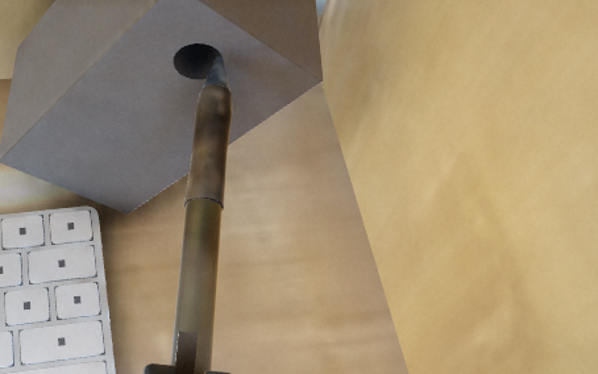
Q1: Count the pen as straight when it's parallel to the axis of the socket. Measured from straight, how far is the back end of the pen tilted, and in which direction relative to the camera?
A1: 2°, away from the camera
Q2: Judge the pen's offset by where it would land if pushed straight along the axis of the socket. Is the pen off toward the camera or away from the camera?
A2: toward the camera
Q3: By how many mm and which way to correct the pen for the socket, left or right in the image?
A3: 6.2 mm left
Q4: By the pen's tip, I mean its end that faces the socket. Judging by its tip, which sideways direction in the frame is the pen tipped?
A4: Right
